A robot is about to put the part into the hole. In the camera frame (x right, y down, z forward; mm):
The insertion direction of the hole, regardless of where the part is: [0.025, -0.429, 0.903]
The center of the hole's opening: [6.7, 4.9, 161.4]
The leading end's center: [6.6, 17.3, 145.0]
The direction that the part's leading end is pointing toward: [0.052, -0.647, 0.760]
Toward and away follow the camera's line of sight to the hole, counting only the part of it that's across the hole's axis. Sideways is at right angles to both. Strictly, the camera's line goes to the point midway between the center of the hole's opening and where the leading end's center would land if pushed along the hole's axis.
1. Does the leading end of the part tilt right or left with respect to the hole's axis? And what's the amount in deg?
right, 2°

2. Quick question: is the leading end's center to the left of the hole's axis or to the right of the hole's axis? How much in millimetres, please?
right, 0.2 mm

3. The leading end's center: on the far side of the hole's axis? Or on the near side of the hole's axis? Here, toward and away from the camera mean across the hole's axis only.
far side

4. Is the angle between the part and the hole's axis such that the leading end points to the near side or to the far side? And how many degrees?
near side, 15°
